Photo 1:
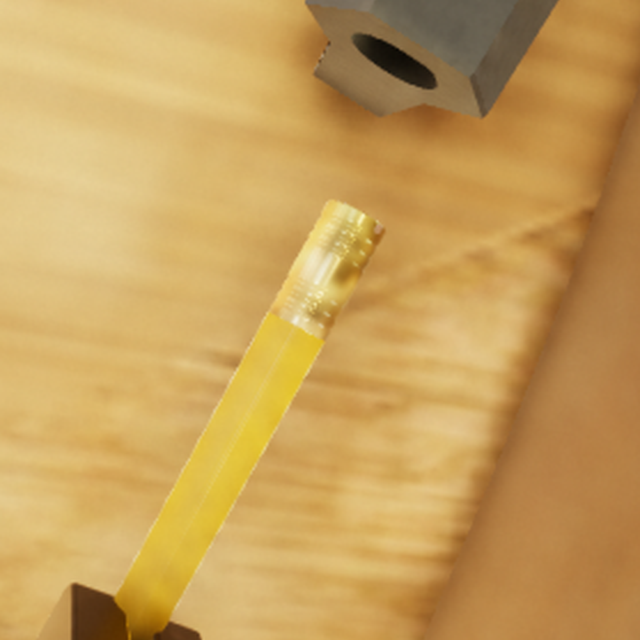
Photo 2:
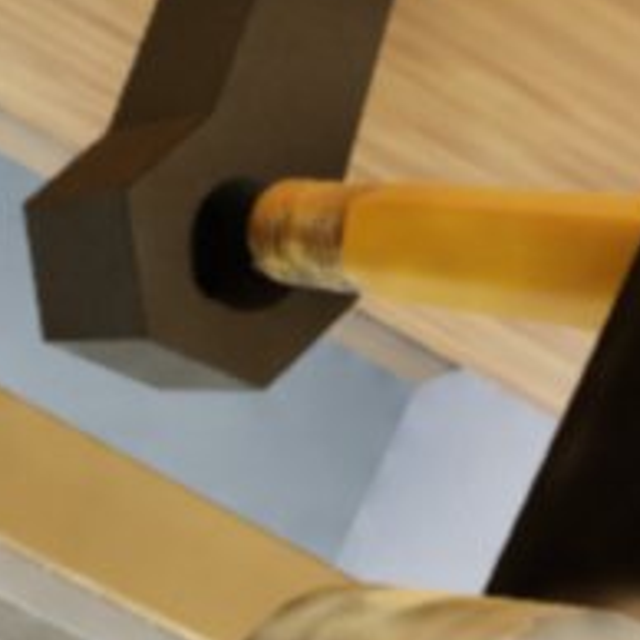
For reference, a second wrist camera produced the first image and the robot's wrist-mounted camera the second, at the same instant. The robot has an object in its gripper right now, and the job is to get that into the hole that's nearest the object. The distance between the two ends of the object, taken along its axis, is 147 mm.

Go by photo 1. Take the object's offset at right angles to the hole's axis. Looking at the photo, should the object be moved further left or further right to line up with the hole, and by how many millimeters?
Further left, 4.9 mm

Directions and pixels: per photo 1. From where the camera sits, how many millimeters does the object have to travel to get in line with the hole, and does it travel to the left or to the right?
4.9 mm, to the left

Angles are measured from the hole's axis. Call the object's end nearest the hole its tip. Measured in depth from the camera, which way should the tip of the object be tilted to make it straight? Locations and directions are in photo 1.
Toward the camera

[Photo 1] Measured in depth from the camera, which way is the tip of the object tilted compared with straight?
Away from the camera

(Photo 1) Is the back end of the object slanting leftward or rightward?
It slants rightward.

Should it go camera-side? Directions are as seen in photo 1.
No.
